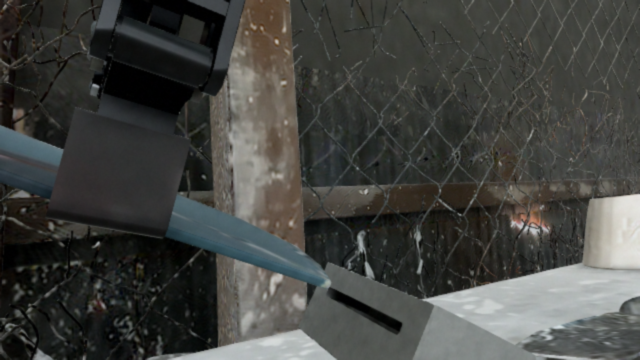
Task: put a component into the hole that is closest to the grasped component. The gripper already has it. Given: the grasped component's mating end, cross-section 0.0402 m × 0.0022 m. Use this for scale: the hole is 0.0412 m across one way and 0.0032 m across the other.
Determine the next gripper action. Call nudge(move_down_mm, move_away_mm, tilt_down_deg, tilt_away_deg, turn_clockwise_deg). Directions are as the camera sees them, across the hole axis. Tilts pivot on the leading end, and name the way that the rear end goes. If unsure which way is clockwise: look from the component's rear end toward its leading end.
nudge(5.4, -3.4, -5, 3, -10)
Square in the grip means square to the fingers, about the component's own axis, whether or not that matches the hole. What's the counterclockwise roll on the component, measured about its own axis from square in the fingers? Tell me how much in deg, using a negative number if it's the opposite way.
-5.7
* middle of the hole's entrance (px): [358, 307]
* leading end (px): [314, 263]
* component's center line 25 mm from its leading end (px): [231, 232]
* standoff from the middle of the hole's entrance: 16 mm
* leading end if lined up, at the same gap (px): [310, 284]
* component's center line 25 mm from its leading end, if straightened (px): [233, 224]
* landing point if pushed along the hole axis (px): [360, 286]
